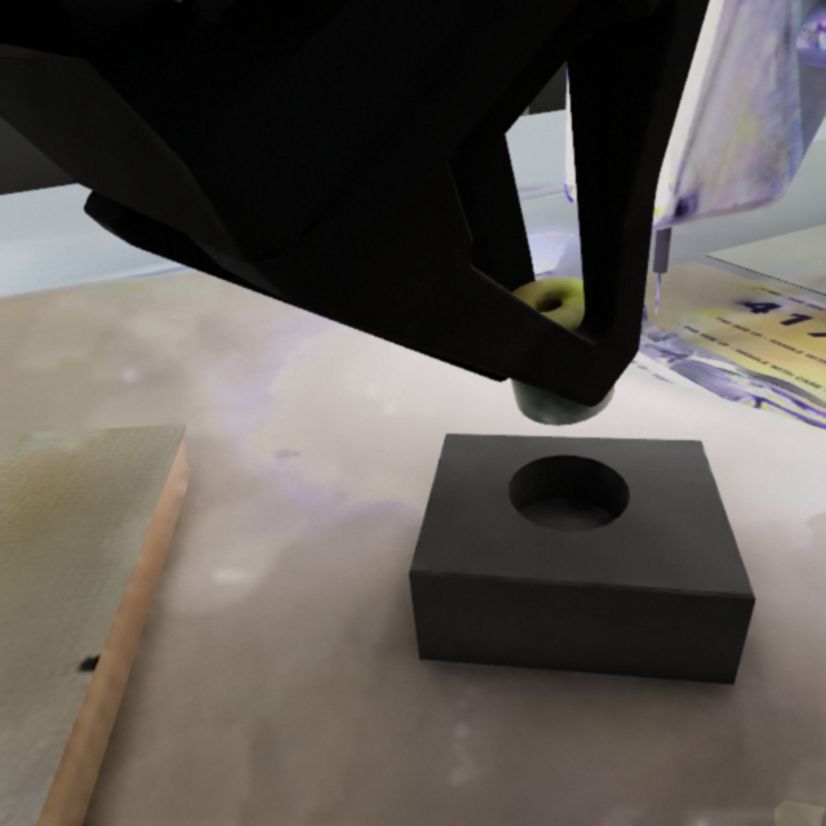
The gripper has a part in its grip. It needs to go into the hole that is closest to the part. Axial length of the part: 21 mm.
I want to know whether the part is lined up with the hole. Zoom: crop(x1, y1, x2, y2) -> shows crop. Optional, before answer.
crop(380, 210, 810, 640)
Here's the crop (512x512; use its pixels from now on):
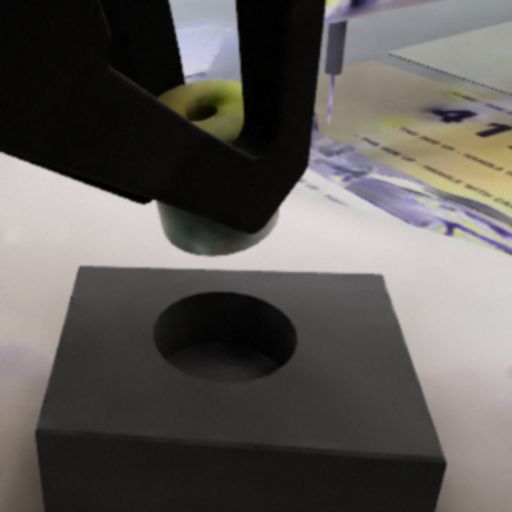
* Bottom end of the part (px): (219, 216)
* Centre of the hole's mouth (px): (223, 333)
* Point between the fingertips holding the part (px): (218, 185)
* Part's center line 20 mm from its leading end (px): (202, 114)
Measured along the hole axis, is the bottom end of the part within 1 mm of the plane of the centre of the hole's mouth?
No
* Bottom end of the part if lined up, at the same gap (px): (228, 222)
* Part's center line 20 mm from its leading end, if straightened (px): (223, 103)
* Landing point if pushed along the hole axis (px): (215, 326)
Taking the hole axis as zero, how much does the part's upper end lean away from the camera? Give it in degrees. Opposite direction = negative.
-9
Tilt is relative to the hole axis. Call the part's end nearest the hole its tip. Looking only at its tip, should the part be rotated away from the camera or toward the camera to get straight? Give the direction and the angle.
Toward the camera, 9°
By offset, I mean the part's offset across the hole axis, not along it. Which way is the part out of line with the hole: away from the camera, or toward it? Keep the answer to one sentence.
It is out of line away from the camera.
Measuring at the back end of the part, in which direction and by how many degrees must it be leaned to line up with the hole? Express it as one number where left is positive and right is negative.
-9°
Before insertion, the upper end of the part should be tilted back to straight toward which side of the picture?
Right
